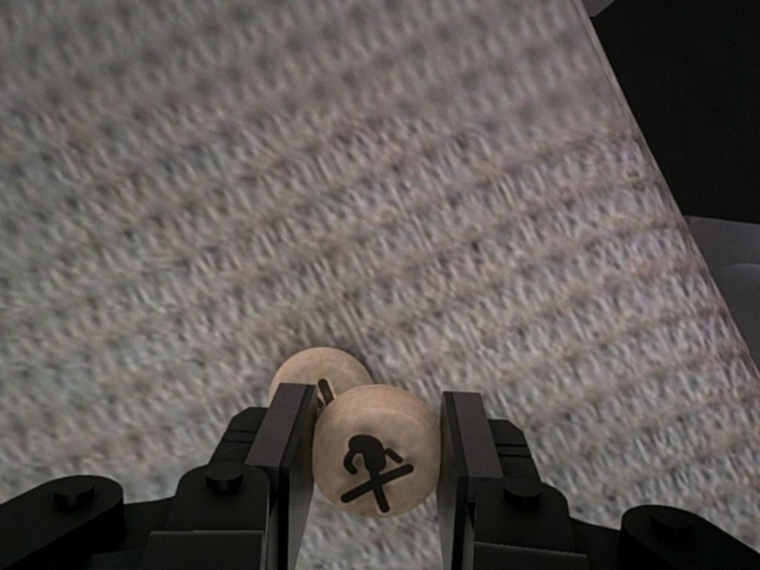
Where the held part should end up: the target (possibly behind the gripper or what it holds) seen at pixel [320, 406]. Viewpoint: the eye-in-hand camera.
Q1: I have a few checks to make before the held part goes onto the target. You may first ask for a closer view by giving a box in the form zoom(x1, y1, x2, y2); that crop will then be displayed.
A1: zoom(120, 140, 550, 570)
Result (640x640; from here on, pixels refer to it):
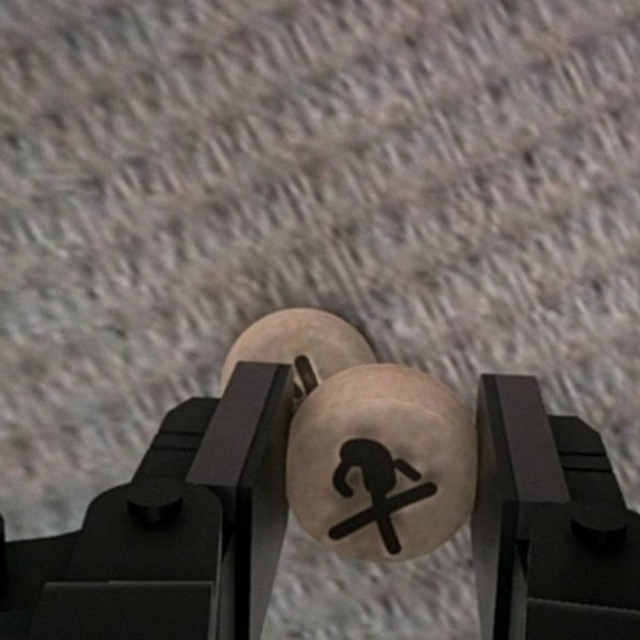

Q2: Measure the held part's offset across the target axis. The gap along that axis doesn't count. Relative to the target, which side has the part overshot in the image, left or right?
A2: Right

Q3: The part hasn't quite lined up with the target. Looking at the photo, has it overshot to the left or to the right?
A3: It has overshot to the right.

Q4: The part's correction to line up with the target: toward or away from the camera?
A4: Away

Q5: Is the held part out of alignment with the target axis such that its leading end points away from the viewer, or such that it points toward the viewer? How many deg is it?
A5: Toward, 15°

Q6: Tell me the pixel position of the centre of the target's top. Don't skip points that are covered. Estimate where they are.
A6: [297, 397]

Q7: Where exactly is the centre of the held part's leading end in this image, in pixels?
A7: [383, 440]

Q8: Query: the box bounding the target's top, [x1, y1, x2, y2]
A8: [221, 321, 374, 471]

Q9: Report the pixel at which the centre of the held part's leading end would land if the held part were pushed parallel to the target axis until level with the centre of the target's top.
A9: [387, 381]

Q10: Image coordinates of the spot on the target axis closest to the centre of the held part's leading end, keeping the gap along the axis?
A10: [277, 458]

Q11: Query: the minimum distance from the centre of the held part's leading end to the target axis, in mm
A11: 14.0 mm
